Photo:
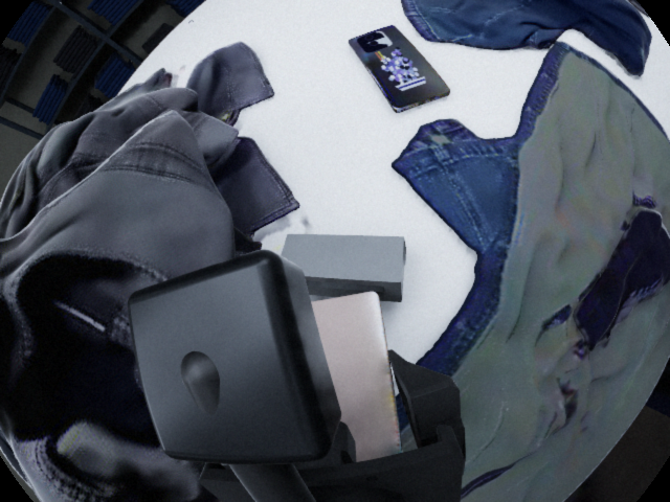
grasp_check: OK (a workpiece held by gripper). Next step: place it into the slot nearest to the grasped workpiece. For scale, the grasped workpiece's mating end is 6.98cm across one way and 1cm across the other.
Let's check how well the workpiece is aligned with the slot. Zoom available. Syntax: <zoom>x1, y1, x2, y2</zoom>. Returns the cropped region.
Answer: <zoom>210, 230, 420, 440</zoom>
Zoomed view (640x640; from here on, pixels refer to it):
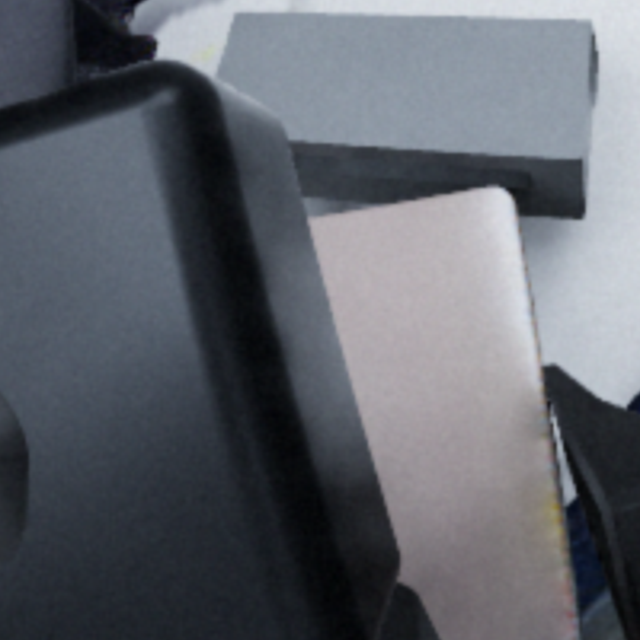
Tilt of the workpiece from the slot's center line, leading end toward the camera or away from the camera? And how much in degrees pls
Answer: away, 6°
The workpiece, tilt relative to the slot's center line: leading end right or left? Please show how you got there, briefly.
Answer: Leading end at (375, 212)
50 mm back along its center line: (394, 409)
If it were straight, that would be at (336, 408)
The difference has a component of 56.0 px right
At about 4.35 px/mm, that's 56.0 / 4.35 = 12.9 mm
Its rear end leans asin(12.9 / 50) = 15° that way, so its leading end points left
Answer: left
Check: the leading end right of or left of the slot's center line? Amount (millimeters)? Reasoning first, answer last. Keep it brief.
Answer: Leading end at (375, 212), slot at (393, 170)
Gap along the axis ≈ 12.5 mm
Pushed straight in, it lands at (384, 166)
Its miss has a component of 9.2 px left
Scale that way ≈ 3.91 px/mm
Offset = 9.2 / 3.91 = 2.4 mm
Answer: left, 2.4 mm
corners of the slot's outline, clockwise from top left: (258, 150), (530, 170), (533, 188), (273, 168)
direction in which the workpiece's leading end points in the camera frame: [-0.09, -0.83, 0.55]
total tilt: 16°
